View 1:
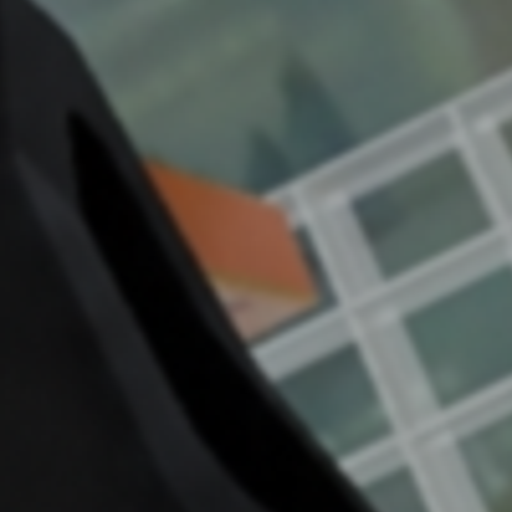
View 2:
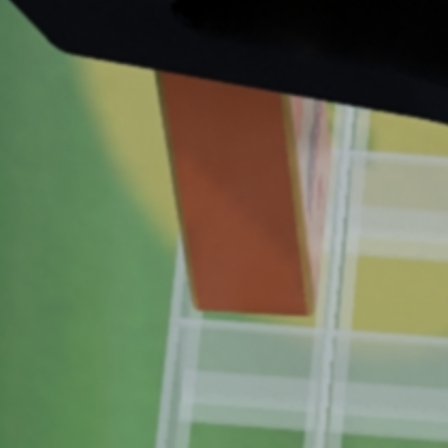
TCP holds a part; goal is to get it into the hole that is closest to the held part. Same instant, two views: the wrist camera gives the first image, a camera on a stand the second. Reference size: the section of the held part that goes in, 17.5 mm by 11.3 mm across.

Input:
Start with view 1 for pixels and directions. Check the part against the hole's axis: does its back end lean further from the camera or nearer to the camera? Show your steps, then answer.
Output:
Leading end at x=233, y=288
10 mm back along its center line: x=196, y=279
If it were straight, that would be at x=205, y=282
The difference has a component of 9.3 px further from the camera
At about 9.19 px/mm, that's 9.3 / 9.19 = 1.0 mm
Its back end leans asin(1.0 / 10) = 6° that way, so its leading end points nearer to the camera
=> further
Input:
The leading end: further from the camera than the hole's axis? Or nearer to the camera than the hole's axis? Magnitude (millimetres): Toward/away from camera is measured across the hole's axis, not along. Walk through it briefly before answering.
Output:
View 1: leading end at x=233, y=288, hole at x=241, y=285
View 2: leading end at x=262, y=231, hole at x=261, y=235
Let g be the gap along the axis, d the offset away from view 1's camera, and s the offset downward in view 1
s ≈ 0.4 mm
In view 1 it looks 0.8 mm out along the axis: 0.29 g + 0.96 d = 0.8
In view 2 it looks 0.3 mm out along the axis: 0.53 g - 0.65 d - 0.54 s = 0.3
Solving: g = 1.5 mm, d = 0.4 mm
=> 0.4 mm further
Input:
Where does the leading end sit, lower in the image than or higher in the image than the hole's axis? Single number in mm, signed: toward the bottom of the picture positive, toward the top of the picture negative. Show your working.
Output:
Leading end at x=233, y=288, hole at x=241, y=285
Gap along the axis ≈ 1.5 mm
Pushed straight in, it lands at x=237, y=289
Its miss has a component of 3.9 px toward the bottom of the picture
Scale that way ≈ 9.7 px/mm
Offset = 3.9 / 9.7 = 0.4 mm
=> 0.4
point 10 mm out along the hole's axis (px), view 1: x=214, y=280
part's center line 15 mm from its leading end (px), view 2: x=251, y=151
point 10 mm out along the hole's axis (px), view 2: x=262, y=175
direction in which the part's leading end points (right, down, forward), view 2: [0.06, 0.49, 0.87]
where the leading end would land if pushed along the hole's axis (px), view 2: x=262, y=240
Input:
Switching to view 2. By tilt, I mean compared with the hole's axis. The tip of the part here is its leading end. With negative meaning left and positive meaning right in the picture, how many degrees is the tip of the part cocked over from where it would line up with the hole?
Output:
4°
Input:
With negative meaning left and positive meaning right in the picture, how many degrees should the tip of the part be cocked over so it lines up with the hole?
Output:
-4°
